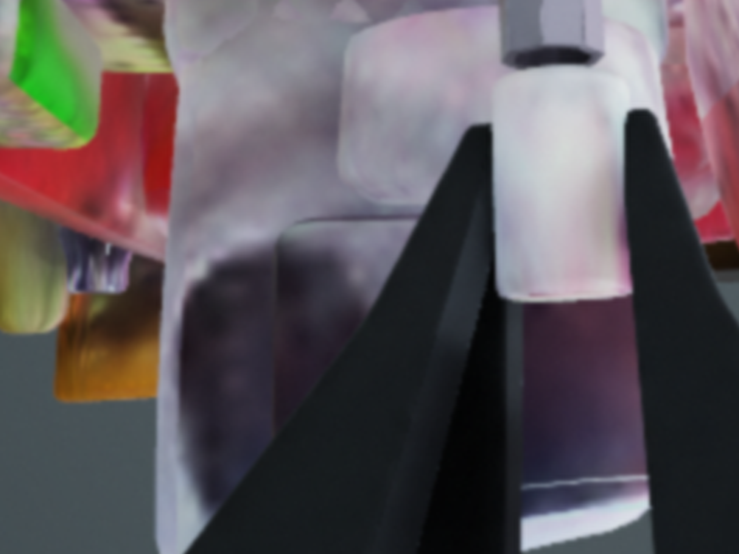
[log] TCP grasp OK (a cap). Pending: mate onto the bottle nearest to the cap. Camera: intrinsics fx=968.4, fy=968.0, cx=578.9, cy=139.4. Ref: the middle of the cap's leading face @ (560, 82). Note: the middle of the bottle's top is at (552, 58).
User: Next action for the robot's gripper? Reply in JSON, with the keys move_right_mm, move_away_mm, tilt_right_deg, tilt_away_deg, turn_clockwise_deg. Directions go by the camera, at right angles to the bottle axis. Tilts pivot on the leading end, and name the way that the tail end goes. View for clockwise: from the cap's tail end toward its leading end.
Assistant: {"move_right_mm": -0.7, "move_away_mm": -1.6, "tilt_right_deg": 0, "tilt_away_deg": 2, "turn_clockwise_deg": 0}
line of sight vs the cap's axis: 73.7°
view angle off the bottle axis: 73.9°
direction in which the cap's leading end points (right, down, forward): [-0.04, -0.97, 0.22]
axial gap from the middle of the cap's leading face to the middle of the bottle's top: 3 mm
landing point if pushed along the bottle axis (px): (559, 62)
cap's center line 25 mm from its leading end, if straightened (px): (570, 288)
